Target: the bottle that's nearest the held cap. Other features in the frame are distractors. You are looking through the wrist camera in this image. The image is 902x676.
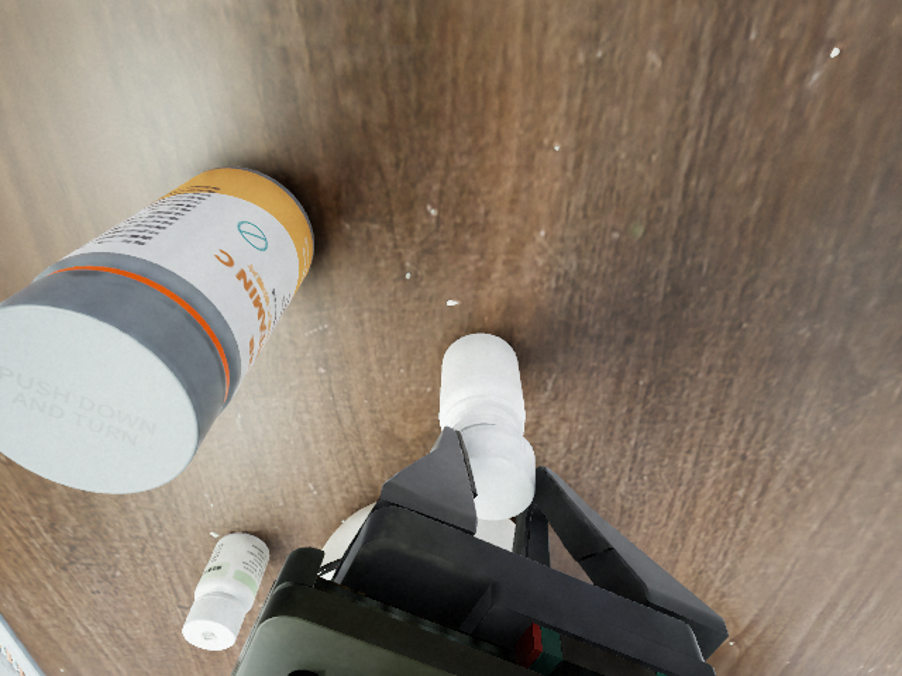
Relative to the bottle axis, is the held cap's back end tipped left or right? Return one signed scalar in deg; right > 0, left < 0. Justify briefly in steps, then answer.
Leading end at x=491, y=457
10 mm back along its center line: x=489, y=479
If it were straight, that would be at x=492, y=479
The difference has a component of 2.9 px left
At about 3.05 px/mm, that's 2.9 / 3.05 = 1.0 mm
Its back end leans asin(1.0 / 10) = 6° that way, so its leading end points right
=> -6
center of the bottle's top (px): x=483, y=450
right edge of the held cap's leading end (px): x=534, y=458
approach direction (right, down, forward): [0.02, -0.52, 0.86]
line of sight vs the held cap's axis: 44 degrees
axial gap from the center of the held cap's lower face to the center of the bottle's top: 3.6 mm
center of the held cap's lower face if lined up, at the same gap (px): x=483, y=457
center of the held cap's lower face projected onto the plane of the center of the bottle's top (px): x=491, y=450
